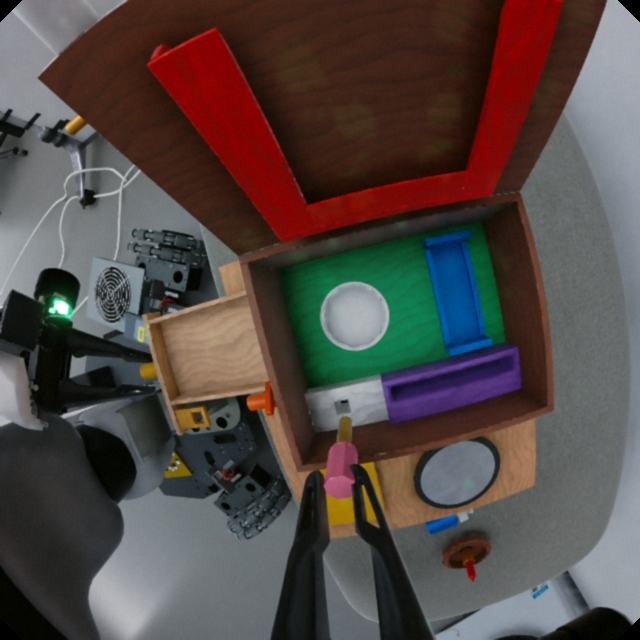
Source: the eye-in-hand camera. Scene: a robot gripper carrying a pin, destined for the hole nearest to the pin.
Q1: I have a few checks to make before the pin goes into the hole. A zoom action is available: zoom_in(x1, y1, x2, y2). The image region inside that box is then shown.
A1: zoom_in(310, 370, 410, 470)
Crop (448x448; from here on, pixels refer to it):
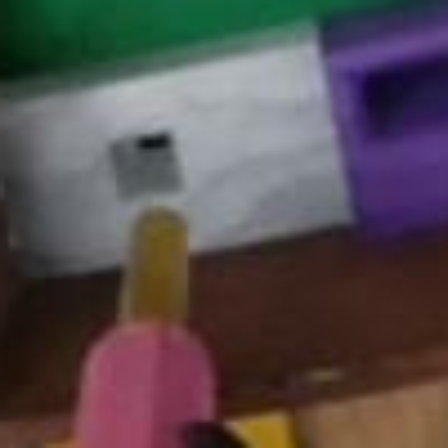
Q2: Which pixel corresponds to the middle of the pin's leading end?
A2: [160, 217]
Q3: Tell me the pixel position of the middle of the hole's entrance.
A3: [149, 168]
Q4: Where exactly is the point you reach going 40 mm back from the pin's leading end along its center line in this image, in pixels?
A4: [144, 439]
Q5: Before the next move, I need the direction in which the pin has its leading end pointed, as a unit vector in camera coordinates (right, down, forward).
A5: [0.11, -0.19, 0.98]
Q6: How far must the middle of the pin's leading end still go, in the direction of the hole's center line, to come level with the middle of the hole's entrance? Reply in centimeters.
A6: 2.00 cm
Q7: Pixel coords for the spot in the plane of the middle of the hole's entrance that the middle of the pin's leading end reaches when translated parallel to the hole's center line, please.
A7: [170, 153]
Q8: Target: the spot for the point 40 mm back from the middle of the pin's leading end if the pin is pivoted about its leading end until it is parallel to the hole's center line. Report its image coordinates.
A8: [128, 405]
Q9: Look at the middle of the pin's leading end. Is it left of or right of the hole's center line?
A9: right
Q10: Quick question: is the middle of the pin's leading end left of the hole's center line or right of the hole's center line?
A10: right
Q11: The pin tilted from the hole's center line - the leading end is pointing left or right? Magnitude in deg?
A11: left, 3°
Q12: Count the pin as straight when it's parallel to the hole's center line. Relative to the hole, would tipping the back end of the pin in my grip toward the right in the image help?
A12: No
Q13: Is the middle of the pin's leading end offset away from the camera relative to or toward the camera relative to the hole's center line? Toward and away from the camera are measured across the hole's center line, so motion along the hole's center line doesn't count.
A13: toward
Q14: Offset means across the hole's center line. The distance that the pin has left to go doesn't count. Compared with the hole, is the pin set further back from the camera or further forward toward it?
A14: Further forward
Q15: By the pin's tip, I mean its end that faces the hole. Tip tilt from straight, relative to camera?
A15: 5° toward the camera.
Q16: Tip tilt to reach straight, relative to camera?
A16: 5° away from the camera.
